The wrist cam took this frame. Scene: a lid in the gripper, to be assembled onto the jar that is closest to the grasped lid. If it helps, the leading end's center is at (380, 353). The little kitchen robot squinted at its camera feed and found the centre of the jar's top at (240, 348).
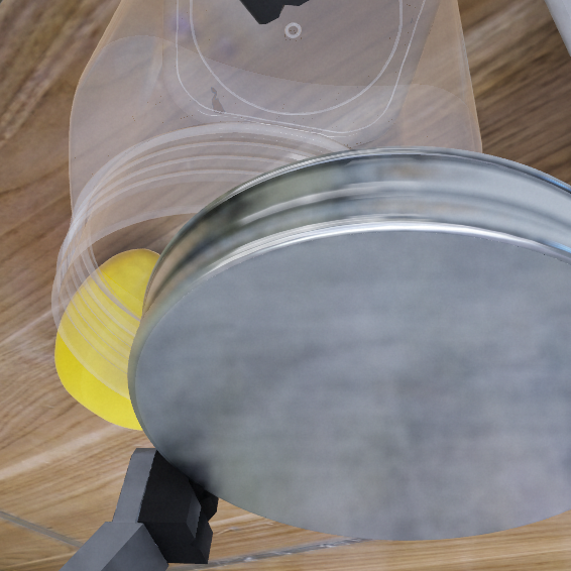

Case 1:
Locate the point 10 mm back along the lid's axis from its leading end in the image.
(382, 401)
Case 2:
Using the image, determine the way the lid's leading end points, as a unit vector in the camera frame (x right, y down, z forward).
[0.12, -0.70, 0.71]
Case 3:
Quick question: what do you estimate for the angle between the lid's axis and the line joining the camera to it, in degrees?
50
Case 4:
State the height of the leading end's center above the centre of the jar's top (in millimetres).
6.2
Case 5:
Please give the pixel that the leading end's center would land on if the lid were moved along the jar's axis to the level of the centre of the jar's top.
(380, 325)
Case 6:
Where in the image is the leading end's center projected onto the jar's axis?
(236, 375)
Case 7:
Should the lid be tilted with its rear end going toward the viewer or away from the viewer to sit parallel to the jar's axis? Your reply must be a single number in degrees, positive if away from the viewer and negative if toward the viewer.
6
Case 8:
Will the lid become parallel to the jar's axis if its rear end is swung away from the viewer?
Yes
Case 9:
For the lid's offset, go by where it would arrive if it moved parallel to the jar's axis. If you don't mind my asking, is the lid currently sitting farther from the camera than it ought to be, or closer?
closer
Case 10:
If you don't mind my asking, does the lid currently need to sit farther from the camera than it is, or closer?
farther
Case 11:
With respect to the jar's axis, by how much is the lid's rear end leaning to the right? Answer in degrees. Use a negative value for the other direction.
1
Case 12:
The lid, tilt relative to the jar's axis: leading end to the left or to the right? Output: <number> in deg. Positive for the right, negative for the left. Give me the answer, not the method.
-1
